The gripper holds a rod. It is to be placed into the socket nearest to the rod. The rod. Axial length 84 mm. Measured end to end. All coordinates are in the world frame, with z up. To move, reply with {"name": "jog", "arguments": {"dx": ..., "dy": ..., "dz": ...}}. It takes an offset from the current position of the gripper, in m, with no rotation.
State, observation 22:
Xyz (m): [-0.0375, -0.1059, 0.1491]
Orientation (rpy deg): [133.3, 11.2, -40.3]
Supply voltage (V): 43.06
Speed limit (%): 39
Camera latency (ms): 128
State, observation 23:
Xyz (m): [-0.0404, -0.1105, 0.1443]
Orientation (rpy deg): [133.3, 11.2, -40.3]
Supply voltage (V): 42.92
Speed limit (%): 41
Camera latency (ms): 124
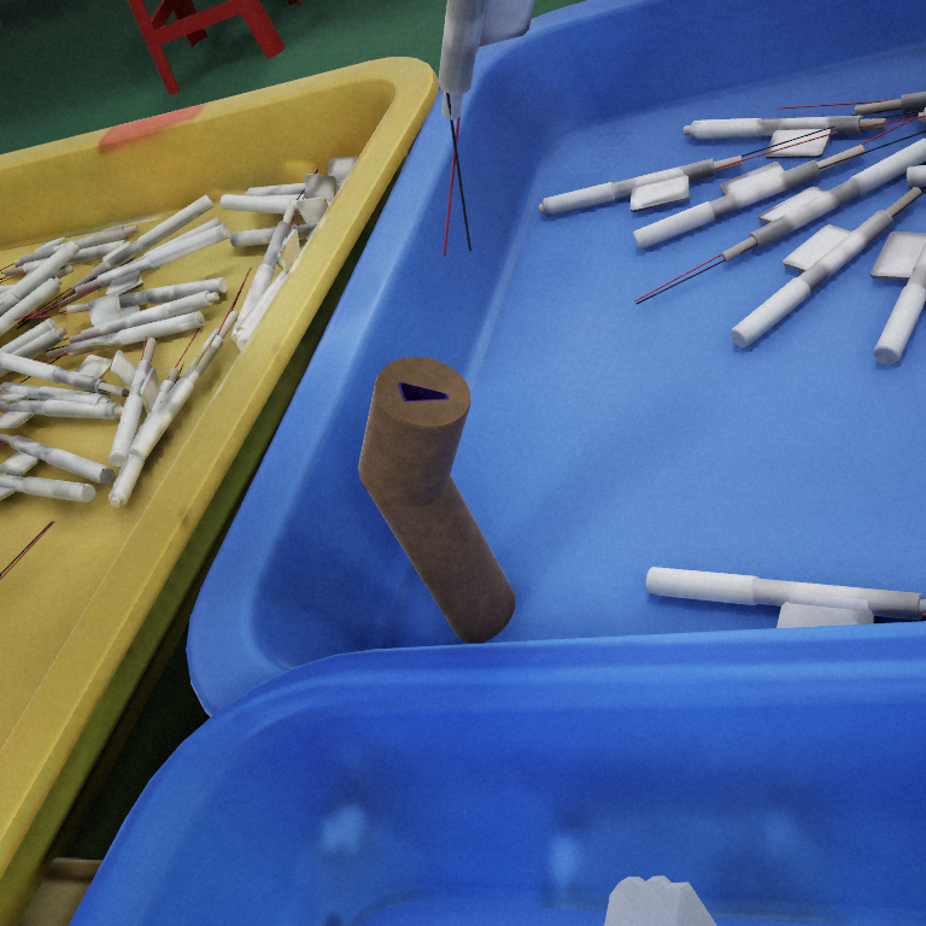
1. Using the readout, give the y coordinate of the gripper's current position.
-0.1105 m
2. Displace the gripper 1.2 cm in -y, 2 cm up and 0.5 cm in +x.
{"name": "jog", "arguments": {"dx": 0.0050, "dy": -0.0120, "dz": 0.0200}}
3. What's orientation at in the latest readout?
[133.3, 11.2, -40.3]
